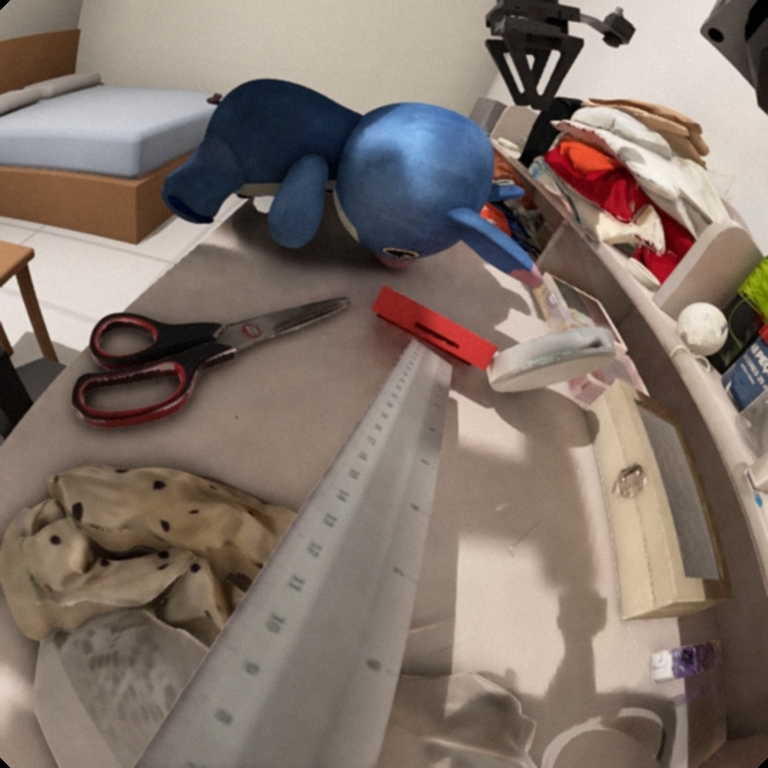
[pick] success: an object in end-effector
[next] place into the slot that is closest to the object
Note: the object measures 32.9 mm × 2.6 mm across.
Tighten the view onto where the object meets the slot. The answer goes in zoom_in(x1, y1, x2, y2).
zoom_in(380, 310, 530, 460)
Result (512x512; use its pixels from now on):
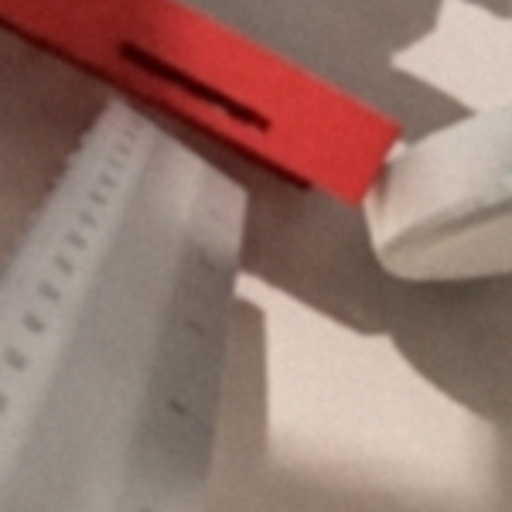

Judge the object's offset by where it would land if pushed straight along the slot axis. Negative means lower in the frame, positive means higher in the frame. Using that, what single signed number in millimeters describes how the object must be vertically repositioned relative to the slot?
+11.8 mm

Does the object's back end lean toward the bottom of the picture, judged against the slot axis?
yes

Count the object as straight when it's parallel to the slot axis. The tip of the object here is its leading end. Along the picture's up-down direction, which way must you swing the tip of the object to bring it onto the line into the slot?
Downward

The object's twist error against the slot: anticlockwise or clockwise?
The twist error is clockwise.

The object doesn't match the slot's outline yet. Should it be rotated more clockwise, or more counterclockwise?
It should be rotated more counterclockwise.

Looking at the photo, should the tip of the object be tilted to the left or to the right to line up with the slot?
To the left.

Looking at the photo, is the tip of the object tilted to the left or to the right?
To the right.
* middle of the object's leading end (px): (177, 148)
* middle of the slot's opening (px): (194, 87)
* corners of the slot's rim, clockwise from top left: (122, 39), (273, 121), (265, 136), (114, 54)
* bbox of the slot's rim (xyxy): [114, 39, 273, 136]
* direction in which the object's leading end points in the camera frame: [0.21, -0.33, 0.92]
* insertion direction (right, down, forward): [0.08, -0.18, 0.98]

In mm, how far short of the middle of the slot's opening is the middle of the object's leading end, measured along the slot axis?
Hard to tell from nearly end-on: probably 0 to 7 mm. A side view would help.
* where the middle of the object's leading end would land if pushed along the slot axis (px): (176, 147)
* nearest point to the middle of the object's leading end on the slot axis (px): (195, 88)
